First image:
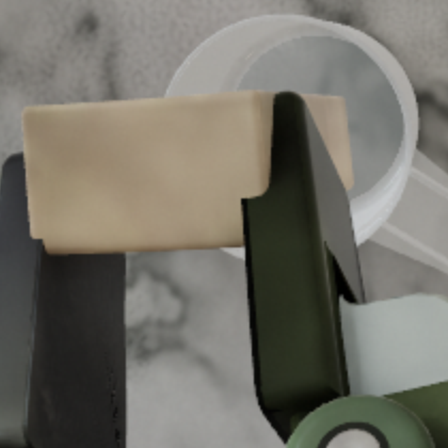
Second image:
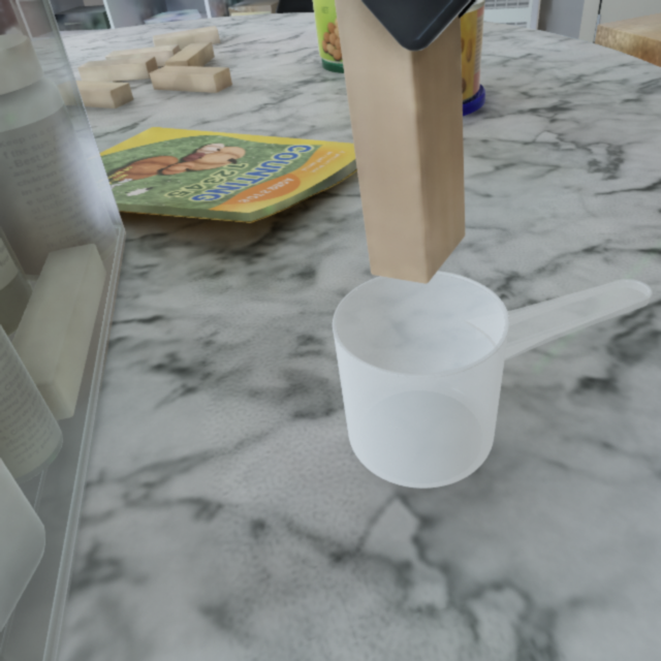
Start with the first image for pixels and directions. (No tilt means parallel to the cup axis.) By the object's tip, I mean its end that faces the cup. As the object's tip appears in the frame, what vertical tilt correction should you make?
Tip tilted up
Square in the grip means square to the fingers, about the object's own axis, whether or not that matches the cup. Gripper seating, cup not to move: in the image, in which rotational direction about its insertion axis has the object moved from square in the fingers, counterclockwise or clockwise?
Clockwise
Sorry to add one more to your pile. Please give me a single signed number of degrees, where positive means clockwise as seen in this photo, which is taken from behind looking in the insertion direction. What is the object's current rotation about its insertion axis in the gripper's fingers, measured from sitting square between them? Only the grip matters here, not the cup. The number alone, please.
8
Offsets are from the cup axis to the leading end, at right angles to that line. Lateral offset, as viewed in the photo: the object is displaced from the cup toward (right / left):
Right
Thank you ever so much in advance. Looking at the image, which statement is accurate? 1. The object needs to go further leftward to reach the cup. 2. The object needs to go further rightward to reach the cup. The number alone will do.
1
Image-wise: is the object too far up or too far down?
Too far up
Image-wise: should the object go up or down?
Down
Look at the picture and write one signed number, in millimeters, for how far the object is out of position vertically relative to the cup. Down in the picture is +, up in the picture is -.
-1 mm
